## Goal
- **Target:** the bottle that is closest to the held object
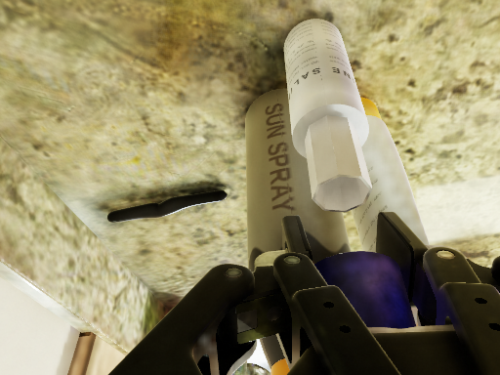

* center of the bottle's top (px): (341,194)
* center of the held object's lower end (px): (350,276)
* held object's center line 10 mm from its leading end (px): (356,301)
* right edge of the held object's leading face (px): (399,269)
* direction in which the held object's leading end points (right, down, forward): [-0.01, -0.73, 0.68]
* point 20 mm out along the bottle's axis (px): (350,235)
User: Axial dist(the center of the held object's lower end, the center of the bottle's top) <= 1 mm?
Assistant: no
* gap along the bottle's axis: 29.5 mm
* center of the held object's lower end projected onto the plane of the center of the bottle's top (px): (339,214)
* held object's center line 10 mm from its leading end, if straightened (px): (355,301)
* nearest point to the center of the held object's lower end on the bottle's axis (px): (354,258)
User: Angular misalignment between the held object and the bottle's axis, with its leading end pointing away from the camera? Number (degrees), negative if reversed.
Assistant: 0
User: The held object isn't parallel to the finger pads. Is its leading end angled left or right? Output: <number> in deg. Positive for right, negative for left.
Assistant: 1
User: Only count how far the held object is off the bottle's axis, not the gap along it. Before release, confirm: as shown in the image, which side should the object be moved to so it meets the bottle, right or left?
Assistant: Right
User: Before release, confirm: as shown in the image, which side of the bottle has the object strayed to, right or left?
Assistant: Left
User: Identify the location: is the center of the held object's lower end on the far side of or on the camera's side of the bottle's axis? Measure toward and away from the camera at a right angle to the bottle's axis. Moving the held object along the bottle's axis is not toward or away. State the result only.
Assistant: far side
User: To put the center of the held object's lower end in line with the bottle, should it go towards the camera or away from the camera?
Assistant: towards
